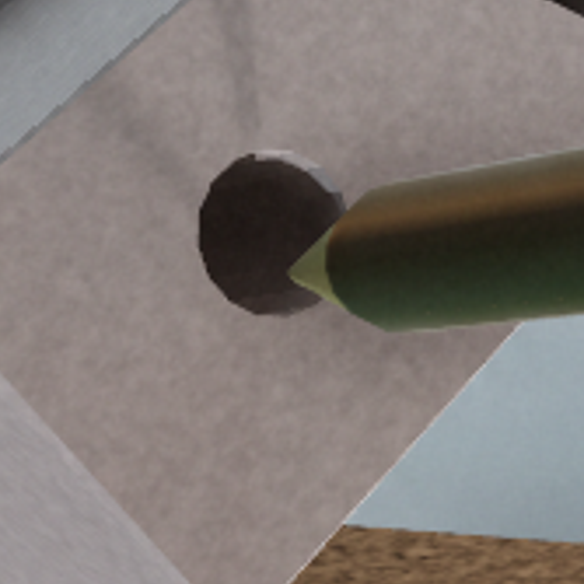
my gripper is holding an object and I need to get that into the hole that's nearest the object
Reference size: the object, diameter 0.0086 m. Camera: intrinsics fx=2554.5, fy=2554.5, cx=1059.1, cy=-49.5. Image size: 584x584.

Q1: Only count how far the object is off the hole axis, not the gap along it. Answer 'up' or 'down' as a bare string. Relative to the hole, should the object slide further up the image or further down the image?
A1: up
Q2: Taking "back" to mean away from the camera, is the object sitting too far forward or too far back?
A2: too far forward
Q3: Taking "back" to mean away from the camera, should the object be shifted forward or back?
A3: back
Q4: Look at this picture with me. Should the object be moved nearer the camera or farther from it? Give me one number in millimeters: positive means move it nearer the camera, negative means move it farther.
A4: -1 mm
